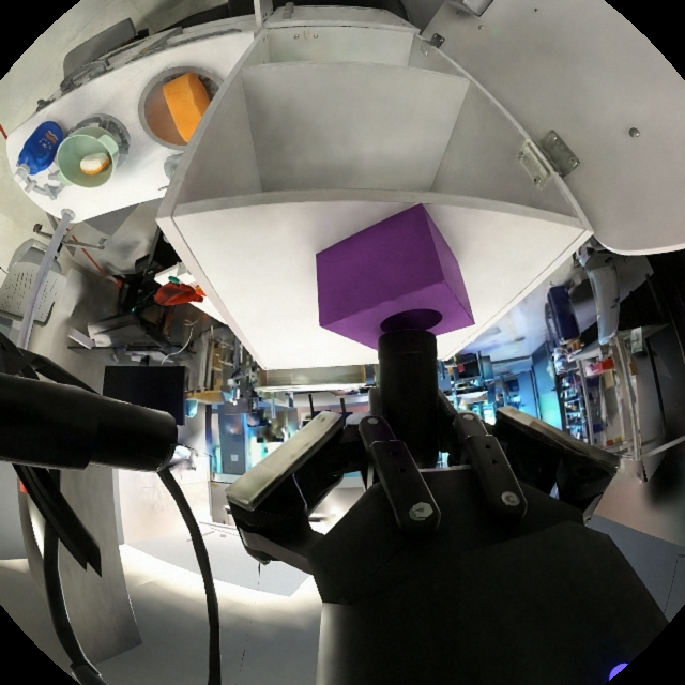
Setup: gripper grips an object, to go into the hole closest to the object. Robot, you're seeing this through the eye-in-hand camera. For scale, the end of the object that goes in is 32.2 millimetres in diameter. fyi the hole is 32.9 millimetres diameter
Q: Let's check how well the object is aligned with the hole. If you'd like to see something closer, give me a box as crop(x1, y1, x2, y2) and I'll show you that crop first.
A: crop(290, 300, 480, 490)
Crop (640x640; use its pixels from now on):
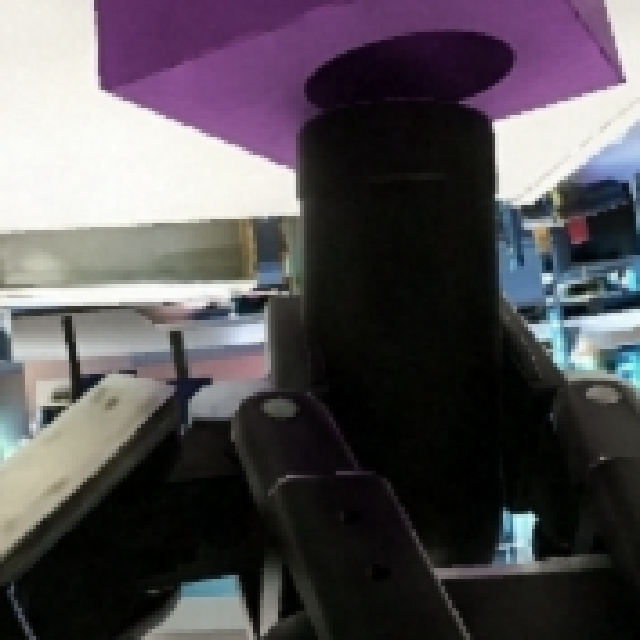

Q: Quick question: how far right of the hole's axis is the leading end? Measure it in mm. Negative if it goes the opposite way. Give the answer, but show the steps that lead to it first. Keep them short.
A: Leading end at [394, 122], hole at [410, 77]
Gap along the axis ≈ 3.2 mm
Pushed straight in, it lands at [391, 104]
Its miss has a component of 22.9 px left
Scale that way ≈ 6.32 px/mm
Offset = 22.9 / 6.32 = 3.6 mm
Answer: -3.6

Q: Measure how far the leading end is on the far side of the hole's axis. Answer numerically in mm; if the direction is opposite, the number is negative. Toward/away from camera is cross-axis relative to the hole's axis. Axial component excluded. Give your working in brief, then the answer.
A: Leading end at [394, 122], hole at [410, 77]
Gap along the axis ≈ 3.2 mm
Pushed straight in, it lands at [391, 104]
Its miss has a component of 23.0 px away from the camera
Scale that way ≈ 2.26 px/mm
Offset = 23.0 / 2.26 = 10.2 mm
Answer: 10.2

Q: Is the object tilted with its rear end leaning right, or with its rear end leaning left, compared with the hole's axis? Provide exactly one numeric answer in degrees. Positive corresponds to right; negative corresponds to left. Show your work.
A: Leading end at [394, 122]
50 mm back along its center line: [402, 436]
If it were straight, that would be at [438, 434]
The difference has a component of 37.1 px left
At about 6.58 px/mm, that's 37.1 / 6.58 = 5.6 mm
Its rear end leans asin(5.6 / 50) = 6° that way, so its leading end points right
Answer: -6

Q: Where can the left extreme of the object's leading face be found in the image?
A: [298, 128]

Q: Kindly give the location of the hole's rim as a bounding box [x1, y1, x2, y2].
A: [304, 30, 515, 117]

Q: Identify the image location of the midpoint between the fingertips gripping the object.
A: [381, 340]

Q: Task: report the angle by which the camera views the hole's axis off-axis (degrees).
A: 68°

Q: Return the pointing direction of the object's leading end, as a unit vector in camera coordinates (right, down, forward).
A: [0.01, -0.97, 0.25]
